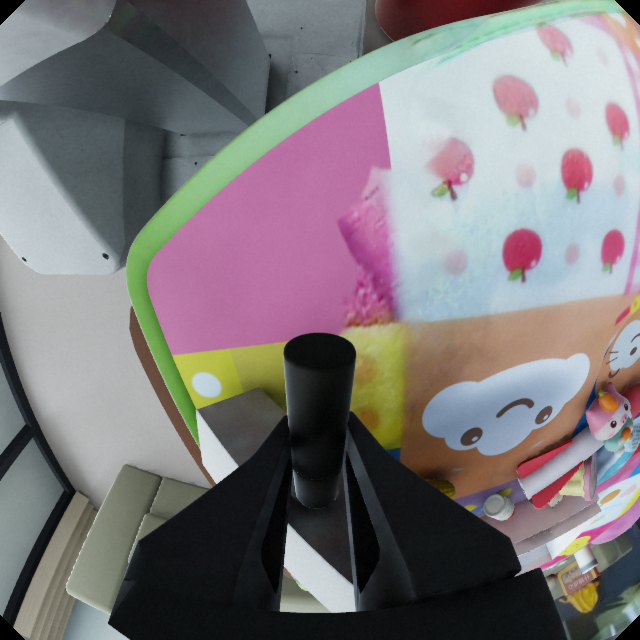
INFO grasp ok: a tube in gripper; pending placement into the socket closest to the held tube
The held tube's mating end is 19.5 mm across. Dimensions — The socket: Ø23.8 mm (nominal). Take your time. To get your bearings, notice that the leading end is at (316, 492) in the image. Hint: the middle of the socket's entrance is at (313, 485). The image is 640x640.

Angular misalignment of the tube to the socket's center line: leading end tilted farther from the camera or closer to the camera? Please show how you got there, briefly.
If it were straight, the tube would be seen about 33° from end-on
It's seen about 31° from end-on
Its back end leans 33 - 31 = 2° closer to the camera, so its leading end points farther from the camera
Answer: Farther

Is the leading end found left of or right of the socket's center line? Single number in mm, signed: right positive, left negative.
2.0

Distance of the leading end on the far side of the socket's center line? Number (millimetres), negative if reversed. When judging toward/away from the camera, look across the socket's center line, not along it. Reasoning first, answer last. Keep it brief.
Leading end at (316, 492), socket at (313, 485)
Gap along the axis ≈ 2.3 mm
Pushed straight in, it lands at (315, 494)
Its miss has a component of 8.5 px closer to the camera
Scale that way ≈ 1.78 px/mm
Offset = 8.5 / 1.78 = 4.8 mm
Answer: -4.8

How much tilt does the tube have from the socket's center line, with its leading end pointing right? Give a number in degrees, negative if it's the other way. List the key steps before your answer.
Leading end at (316, 492)
50 mm back along its center line: (318, 412)
If it were straight, that would be at (342, 414)
The difference has a component of 23.2 px left
At about 3.05 px/mm, that's 23.2 / 3.05 = 7.6 mm
Its back end leans asin(7.6 / 50) = 9° that way, so its leading end points right
Answer: 9

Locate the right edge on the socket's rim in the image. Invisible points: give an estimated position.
(339, 492)

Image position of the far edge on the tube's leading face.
(321, 476)

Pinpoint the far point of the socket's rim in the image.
(320, 466)

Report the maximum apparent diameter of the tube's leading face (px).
41

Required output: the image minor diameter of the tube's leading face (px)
33

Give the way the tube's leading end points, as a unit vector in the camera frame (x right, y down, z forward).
[-0.02, 0.90, 0.43]

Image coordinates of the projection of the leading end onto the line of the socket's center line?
(314, 482)
